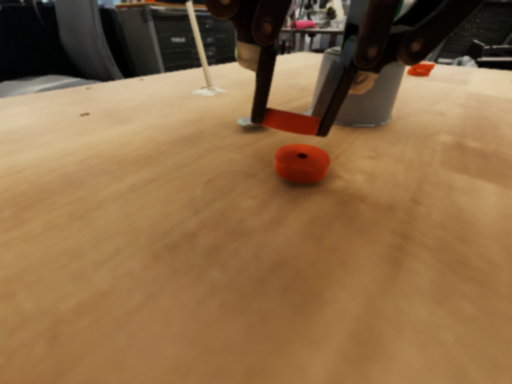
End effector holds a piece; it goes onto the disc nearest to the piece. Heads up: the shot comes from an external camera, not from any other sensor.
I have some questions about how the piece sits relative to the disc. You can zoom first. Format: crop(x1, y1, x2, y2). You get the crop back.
crop(210, 60, 380, 230)
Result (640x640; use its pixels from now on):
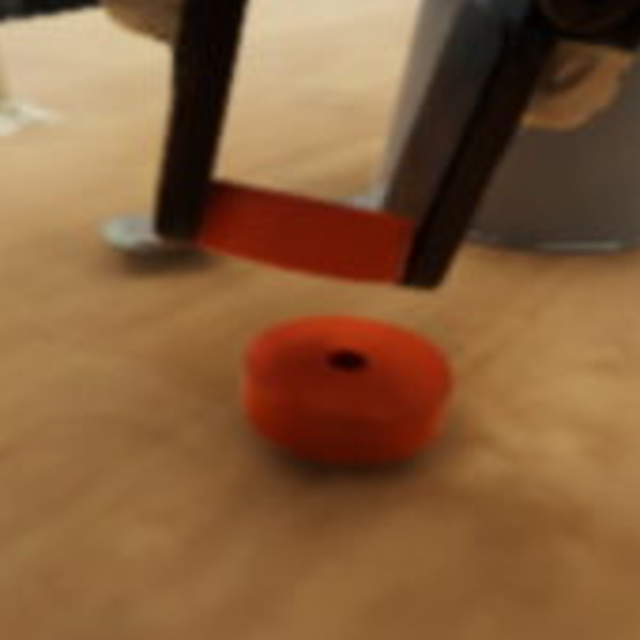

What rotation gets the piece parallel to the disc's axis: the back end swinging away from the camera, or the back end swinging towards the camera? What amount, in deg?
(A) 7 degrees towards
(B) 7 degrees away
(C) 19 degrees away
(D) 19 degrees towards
D

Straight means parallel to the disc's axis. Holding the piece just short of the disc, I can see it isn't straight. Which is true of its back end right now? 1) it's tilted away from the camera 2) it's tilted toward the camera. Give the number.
1

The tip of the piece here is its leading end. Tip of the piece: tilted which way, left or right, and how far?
7° to the left

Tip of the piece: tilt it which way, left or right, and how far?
7° to the right
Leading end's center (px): (289, 262)
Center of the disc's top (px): (347, 360)
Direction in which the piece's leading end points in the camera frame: [-0.18, 0.91, 0.37]
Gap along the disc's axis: 17.5 mm
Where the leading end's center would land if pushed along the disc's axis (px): (280, 357)
